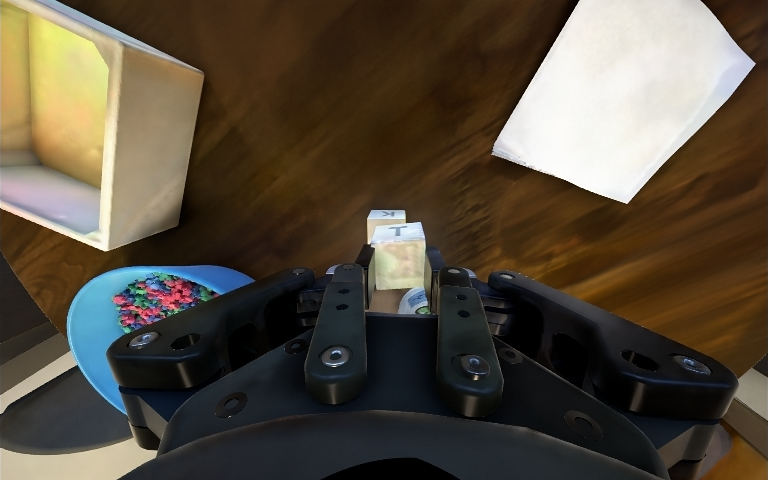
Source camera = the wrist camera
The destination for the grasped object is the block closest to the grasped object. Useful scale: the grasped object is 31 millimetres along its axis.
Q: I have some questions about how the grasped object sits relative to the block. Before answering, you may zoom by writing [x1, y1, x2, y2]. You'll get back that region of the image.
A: [360, 180, 470, 290]
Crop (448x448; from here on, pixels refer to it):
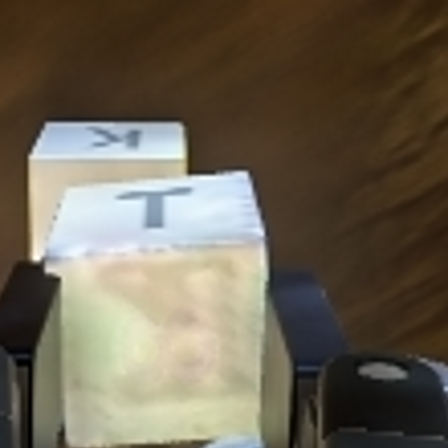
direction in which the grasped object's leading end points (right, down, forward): [0.06, -0.34, 0.94]
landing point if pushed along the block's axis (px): [163, 214]
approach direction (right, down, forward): [0.06, -0.33, 0.94]
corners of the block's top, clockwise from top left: [26, 155], [187, 157], [183, 306], [30, 302]
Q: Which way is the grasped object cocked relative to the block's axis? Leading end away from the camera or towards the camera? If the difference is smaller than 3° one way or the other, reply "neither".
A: neither
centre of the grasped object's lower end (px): [162, 265]
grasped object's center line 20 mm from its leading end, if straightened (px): [161, 314]
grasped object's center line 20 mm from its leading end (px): [162, 314]
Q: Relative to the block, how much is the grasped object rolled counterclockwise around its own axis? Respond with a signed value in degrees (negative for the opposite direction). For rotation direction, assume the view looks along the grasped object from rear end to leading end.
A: 6
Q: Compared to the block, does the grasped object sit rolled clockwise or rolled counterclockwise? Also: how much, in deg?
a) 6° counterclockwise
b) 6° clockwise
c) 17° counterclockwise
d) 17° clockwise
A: a
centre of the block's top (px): [106, 232]
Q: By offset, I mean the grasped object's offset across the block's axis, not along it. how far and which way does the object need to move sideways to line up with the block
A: 10.3 mm left
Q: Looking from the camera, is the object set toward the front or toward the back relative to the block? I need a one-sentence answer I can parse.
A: It is set toward the front.
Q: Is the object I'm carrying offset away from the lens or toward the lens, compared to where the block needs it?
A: It's offset toward the lens.
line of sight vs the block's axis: 19°
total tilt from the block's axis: 0°
